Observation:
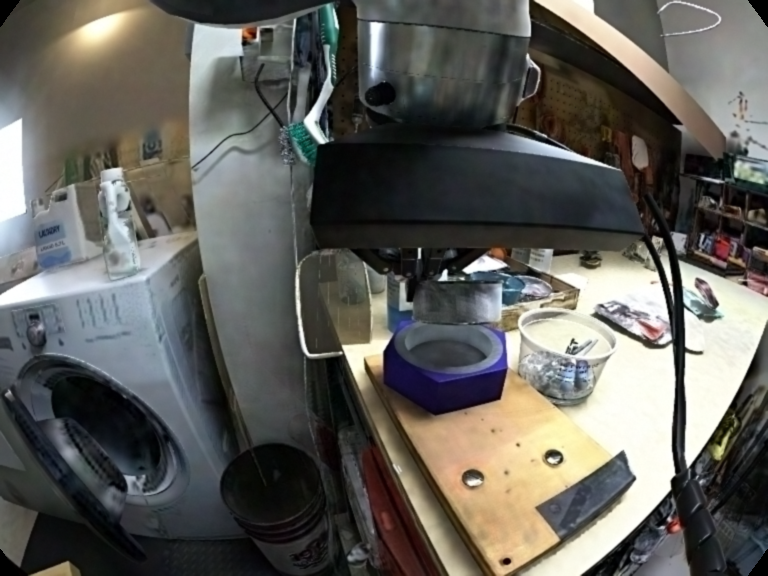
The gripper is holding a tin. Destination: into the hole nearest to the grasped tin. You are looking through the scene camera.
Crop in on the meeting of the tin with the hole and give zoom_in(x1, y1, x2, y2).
zoom_in(350, 240, 550, 440)
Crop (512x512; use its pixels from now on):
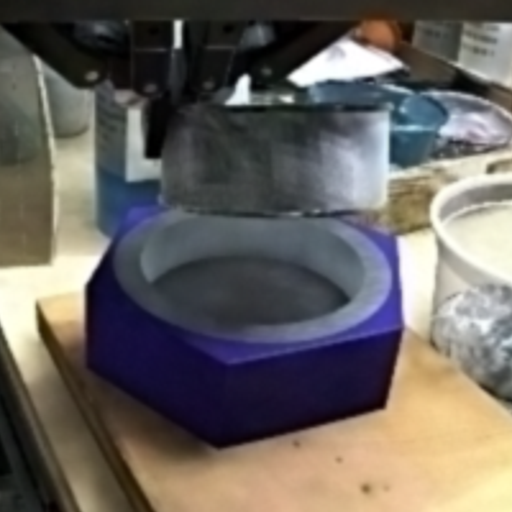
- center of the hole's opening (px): [253, 261]
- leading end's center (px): [273, 202]
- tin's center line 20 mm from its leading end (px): [274, 147]
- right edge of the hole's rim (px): [365, 270]
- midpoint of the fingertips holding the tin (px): [163, 139]
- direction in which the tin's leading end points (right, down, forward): [0.00, 1.00, 0.04]
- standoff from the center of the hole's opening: 27.1 mm
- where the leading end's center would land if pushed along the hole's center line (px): [267, 266]
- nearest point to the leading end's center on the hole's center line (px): [259, 197]
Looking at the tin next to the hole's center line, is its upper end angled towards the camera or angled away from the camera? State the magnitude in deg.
18.0° away
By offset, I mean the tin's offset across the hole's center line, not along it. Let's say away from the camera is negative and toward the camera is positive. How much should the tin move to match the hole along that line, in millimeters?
-3.0 mm
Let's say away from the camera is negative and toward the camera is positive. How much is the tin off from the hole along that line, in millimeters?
+3.0 mm
